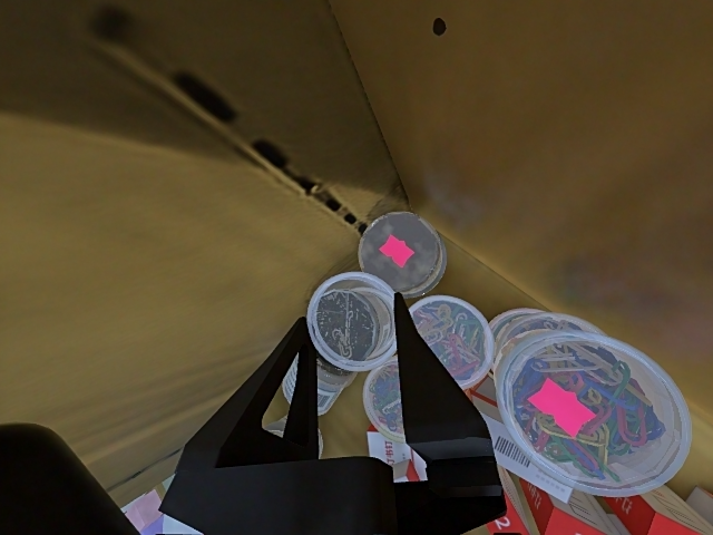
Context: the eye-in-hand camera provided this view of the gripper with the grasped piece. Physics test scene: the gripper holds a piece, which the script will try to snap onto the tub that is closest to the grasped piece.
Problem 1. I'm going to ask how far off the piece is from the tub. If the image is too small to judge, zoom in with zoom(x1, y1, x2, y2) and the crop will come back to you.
zoom(250, 210, 470, 430)
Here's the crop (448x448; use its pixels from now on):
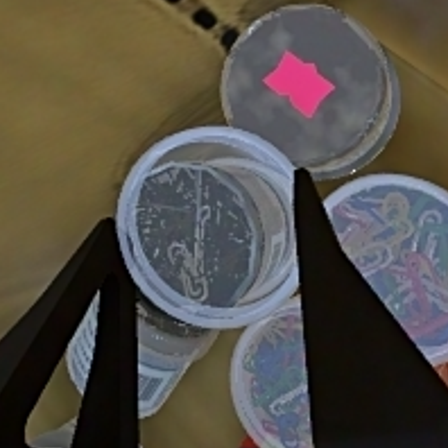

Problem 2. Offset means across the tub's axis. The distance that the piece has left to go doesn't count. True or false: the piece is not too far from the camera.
True

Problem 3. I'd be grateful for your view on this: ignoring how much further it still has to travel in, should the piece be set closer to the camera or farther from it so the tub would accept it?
farther

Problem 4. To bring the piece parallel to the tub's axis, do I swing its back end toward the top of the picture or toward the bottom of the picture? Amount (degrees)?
10° up

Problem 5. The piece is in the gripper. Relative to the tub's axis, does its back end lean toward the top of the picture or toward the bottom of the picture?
Down

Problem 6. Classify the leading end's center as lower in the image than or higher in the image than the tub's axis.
Higher
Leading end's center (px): (216, 222)
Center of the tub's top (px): (179, 241)
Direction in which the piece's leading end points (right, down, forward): [0.26, -0.06, 0.96]
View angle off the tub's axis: 24°
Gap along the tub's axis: 7.7 mm
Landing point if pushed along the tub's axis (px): (225, 220)
